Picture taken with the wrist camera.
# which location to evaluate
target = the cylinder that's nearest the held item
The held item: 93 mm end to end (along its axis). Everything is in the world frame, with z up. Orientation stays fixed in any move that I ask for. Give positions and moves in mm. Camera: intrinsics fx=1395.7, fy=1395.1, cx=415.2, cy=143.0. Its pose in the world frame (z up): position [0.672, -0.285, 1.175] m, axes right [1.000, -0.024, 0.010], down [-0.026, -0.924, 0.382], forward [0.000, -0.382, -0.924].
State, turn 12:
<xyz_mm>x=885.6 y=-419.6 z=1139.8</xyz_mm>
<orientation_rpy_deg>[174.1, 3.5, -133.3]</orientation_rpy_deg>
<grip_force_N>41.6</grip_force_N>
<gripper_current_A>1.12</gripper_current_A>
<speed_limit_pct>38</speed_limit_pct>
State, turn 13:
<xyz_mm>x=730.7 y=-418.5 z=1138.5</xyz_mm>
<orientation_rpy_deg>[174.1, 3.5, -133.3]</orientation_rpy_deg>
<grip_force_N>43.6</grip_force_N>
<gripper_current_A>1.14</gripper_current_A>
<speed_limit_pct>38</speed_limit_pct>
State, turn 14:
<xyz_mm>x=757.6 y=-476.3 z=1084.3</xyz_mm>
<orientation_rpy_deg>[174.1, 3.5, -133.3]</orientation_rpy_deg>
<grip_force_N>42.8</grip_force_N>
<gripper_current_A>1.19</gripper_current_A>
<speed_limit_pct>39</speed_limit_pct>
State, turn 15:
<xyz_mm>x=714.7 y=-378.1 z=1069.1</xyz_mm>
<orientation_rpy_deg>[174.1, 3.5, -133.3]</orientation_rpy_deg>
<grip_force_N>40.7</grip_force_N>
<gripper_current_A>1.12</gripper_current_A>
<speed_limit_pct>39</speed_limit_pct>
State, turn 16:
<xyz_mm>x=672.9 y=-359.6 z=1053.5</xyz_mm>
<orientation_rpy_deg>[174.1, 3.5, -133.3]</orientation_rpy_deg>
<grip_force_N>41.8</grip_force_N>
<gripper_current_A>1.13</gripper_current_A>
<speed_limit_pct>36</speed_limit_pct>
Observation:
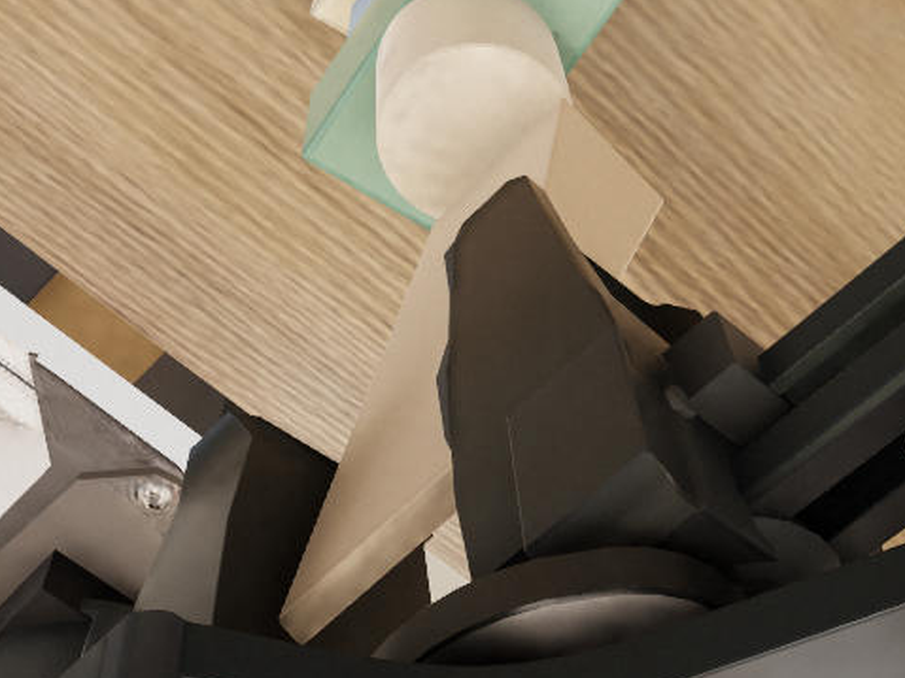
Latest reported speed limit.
36%

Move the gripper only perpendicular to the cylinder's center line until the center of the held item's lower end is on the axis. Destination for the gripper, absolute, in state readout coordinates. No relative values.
x=663.8 y=-351.2 z=1053.5
